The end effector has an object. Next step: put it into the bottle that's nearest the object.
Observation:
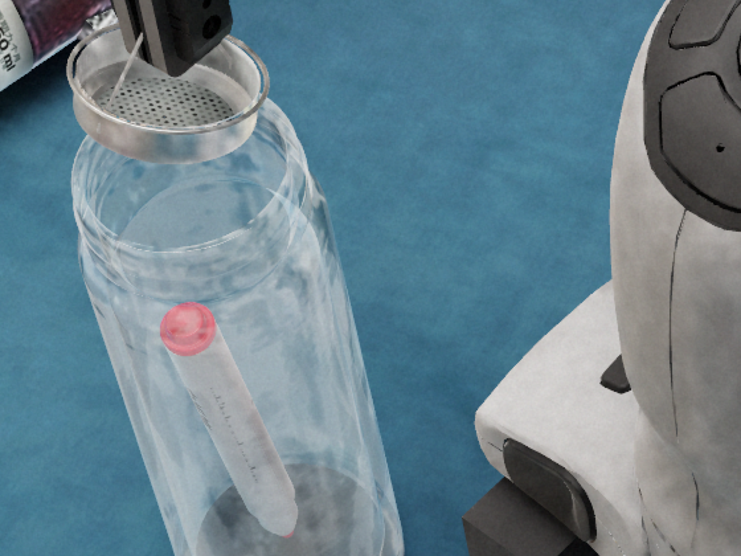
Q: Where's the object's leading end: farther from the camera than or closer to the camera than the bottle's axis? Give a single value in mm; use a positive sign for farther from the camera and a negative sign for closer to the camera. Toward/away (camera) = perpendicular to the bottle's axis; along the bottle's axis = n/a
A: +4.6
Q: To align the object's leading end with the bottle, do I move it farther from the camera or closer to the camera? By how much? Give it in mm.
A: 4.6 mm closer
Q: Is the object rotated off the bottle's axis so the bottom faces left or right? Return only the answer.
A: Left
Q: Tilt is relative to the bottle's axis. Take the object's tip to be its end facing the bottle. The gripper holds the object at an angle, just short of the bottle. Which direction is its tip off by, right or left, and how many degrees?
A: Left, 17 degrees
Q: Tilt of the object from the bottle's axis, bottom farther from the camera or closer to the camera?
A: Closer
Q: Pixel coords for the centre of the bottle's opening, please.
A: x=184, y=164
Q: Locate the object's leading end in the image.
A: x=164, y=118
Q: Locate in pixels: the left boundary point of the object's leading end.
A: x=78, y=120
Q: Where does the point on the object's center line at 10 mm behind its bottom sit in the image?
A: x=167, y=85
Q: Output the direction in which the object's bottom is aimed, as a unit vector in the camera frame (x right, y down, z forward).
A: [-0.09, 0.78, 0.62]
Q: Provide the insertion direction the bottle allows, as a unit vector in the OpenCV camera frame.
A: [0.17, 0.59, 0.79]
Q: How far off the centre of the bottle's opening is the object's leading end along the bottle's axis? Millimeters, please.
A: 13.7 mm
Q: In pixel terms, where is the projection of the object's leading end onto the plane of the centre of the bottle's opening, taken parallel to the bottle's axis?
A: x=174, y=153
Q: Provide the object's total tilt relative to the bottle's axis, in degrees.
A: 21
